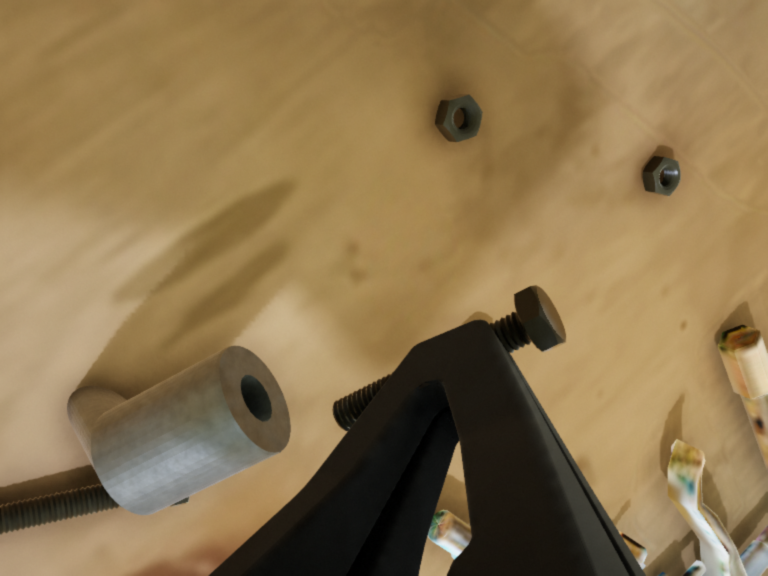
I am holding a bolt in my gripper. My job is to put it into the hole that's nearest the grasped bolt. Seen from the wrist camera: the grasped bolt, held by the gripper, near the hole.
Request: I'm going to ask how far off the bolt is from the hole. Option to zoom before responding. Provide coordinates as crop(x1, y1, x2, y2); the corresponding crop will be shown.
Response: crop(170, 300, 410, 540)
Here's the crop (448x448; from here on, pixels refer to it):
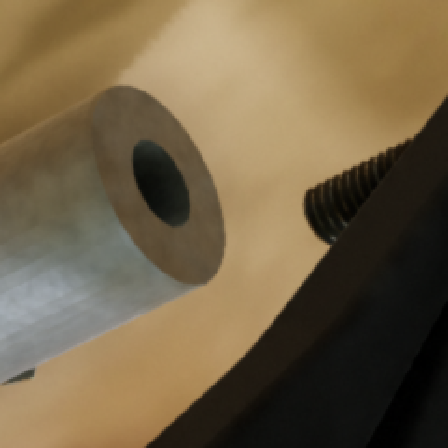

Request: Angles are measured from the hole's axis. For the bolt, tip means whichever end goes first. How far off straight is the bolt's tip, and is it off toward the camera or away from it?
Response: 4°, away from the camera

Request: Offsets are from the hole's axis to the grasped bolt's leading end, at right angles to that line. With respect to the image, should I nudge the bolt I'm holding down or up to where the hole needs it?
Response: up
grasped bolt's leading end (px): (319, 218)
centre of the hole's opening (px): (161, 183)
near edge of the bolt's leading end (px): (306, 225)
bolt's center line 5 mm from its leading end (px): (363, 196)
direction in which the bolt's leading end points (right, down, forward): [-0.82, 0.45, 0.35]
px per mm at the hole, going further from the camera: 5.0
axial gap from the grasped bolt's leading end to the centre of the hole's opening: 13 mm
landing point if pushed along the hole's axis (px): (205, 273)
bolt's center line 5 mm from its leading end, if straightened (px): (364, 196)
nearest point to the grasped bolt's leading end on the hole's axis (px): (274, 126)
